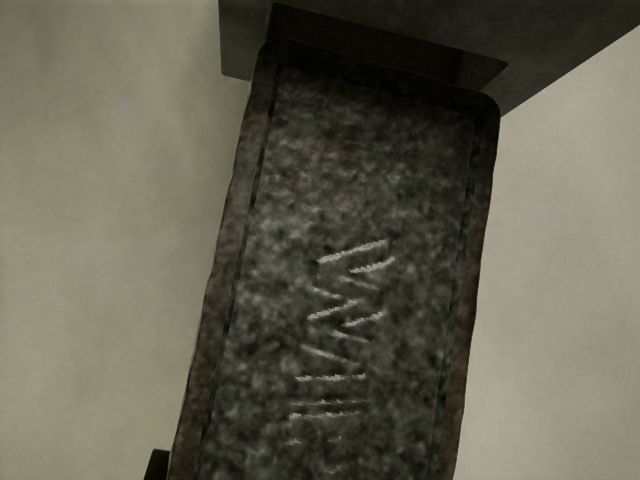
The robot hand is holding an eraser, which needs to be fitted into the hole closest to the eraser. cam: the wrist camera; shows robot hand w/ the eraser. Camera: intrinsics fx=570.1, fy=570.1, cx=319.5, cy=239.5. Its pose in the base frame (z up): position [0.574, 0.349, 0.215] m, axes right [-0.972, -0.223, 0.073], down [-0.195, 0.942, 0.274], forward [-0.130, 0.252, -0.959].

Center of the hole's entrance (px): [373, 66]

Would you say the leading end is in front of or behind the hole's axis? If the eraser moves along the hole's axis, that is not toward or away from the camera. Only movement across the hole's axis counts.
In front

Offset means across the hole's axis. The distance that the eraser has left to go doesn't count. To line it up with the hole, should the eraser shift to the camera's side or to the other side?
the other side

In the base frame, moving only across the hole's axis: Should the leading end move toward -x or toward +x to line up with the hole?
-x
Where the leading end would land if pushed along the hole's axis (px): [372, 55]
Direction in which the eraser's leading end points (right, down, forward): [0.17, -0.97, 0.17]

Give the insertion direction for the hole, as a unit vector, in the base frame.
[0.00, -0.93, -0.38]

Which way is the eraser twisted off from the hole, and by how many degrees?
Clockwise, 3°

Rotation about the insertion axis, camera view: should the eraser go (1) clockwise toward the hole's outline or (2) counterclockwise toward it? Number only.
2

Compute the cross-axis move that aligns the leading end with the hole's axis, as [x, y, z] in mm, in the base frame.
[-1.4, 1.8, -4.5]
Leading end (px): [365, 94]
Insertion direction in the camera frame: [0.18, -0.98, 0.13]

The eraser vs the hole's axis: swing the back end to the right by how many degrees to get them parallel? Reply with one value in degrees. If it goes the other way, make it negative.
0

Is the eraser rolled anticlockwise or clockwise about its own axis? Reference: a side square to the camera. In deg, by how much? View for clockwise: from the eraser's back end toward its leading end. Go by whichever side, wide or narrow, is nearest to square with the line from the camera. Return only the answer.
Clockwise, 12°
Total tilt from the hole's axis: 3°
